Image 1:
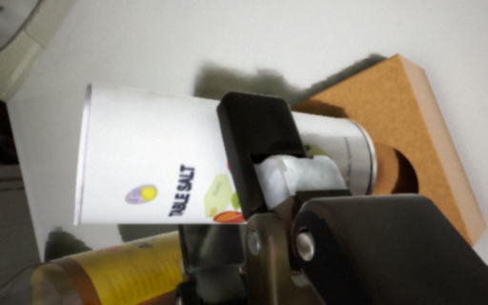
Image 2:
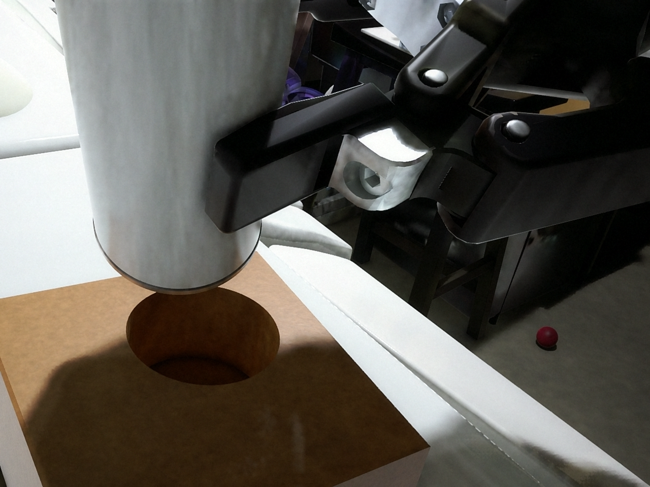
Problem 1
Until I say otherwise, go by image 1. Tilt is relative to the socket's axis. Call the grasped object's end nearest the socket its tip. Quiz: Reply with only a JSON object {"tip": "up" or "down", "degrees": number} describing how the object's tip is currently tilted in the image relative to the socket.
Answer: {"tip": "down", "degrees": 11}
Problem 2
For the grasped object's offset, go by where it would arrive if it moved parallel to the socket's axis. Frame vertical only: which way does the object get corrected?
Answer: Toward the bottom
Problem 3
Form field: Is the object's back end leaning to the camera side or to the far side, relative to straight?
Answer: The back end leans 25° to the far side.
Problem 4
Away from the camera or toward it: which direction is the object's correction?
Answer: Away from the camera.
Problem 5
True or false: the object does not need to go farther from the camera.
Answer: False
